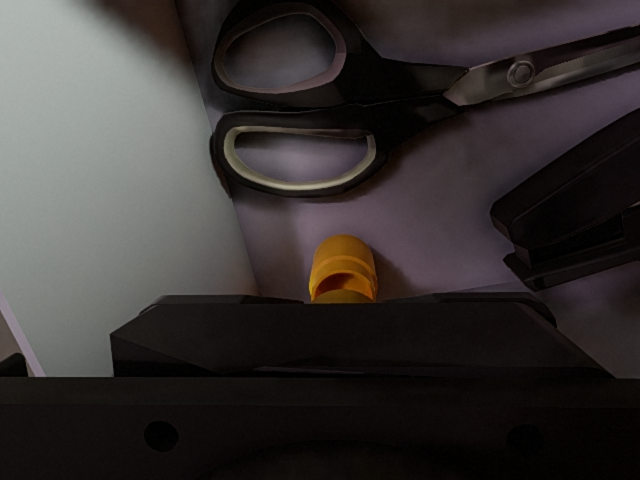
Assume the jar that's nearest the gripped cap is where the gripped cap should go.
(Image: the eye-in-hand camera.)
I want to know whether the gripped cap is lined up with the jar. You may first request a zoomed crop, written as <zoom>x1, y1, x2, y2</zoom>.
<zoom>260, 200, 420, 360</zoom>
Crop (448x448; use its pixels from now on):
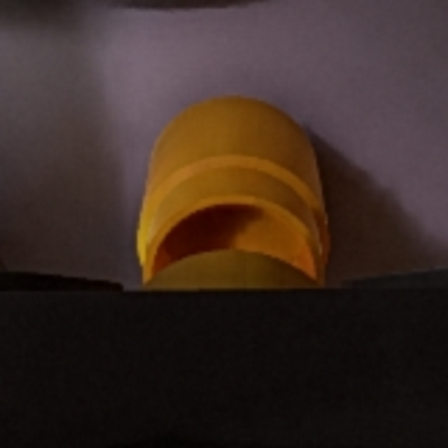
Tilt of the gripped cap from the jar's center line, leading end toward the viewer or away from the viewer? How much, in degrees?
2° away
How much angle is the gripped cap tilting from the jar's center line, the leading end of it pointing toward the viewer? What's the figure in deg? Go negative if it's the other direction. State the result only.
-2
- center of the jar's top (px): (233,277)
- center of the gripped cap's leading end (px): (232,358)
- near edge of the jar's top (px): (232,194)
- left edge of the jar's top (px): (142,277)
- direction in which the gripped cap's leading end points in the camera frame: [0.05, -0.31, 0.95]
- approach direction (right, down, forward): [0.05, -0.34, 0.94]
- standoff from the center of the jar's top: 19.8 mm
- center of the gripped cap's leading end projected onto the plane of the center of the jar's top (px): (232,279)
